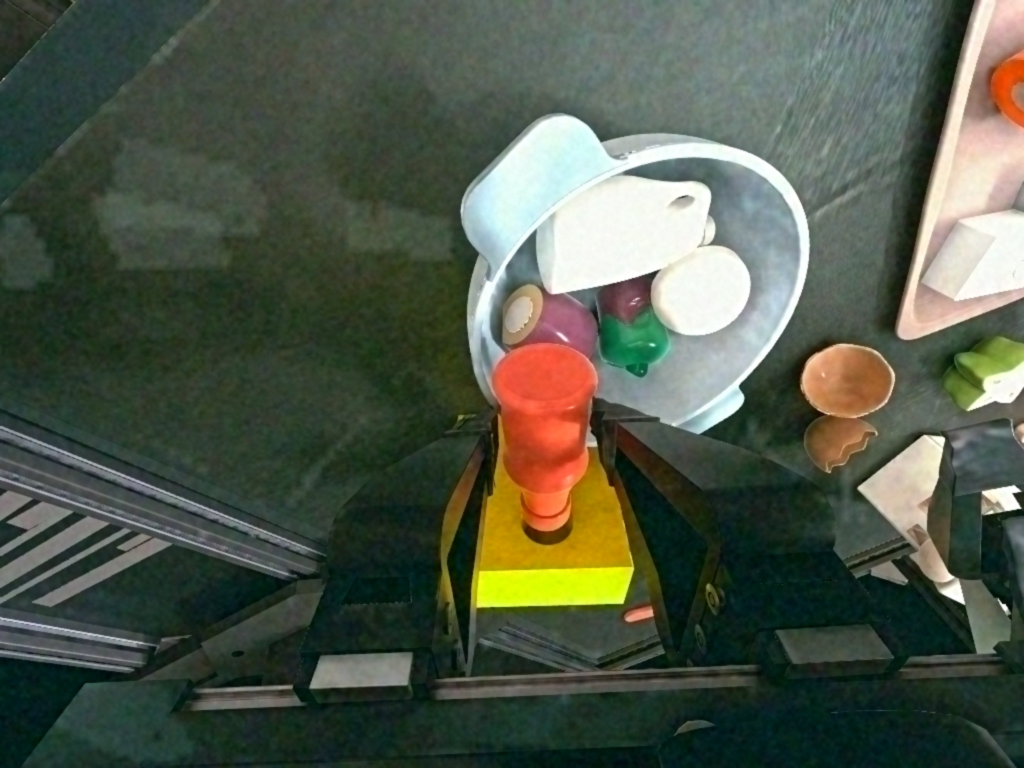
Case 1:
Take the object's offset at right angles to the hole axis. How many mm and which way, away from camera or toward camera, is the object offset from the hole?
2 mm toward the camera.
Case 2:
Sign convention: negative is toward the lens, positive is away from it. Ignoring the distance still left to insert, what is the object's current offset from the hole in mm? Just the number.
-2
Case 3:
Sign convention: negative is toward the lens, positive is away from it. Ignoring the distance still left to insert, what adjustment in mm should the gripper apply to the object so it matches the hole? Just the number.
2
